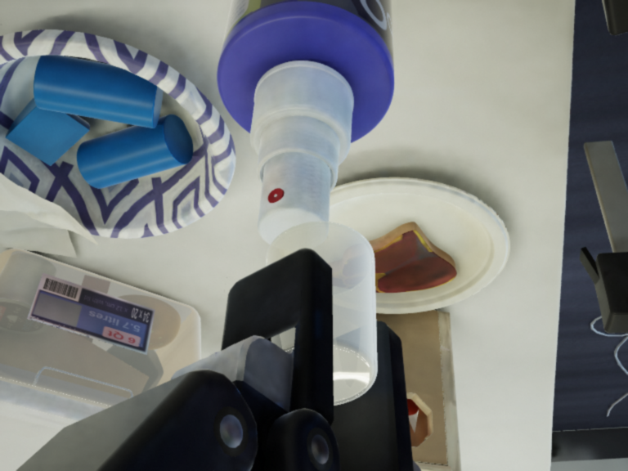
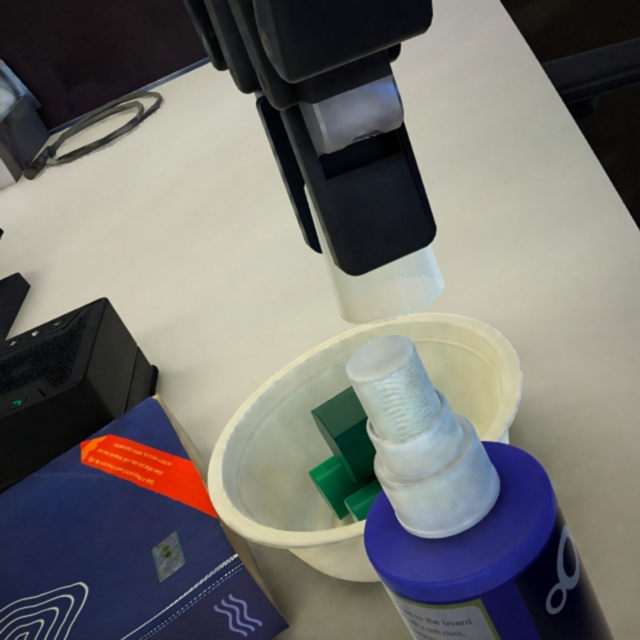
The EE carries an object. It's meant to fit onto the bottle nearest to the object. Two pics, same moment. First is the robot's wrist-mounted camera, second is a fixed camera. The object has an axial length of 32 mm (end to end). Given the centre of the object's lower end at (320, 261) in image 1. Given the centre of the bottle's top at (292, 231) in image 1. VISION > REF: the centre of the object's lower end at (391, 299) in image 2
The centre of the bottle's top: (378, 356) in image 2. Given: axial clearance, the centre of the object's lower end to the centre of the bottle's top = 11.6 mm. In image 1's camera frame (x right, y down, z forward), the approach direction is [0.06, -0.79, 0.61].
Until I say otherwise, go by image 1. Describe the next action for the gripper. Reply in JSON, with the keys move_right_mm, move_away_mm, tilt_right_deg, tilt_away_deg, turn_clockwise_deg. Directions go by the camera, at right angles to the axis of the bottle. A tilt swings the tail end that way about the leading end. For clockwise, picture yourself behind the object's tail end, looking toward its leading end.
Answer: {"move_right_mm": -6.9, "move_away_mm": 4.9, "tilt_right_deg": -3, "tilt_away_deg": 10, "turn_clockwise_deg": 0}
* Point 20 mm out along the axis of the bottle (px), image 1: (286, 302)
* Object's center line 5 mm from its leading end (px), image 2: (385, 279)
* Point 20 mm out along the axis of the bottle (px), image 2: (344, 287)
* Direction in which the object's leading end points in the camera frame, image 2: [0.31, 0.88, 0.35]
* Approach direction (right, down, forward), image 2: [0.41, 0.79, 0.46]
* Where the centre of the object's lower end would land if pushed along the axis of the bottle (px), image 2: (410, 338)
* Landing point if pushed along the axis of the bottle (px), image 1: (322, 221)
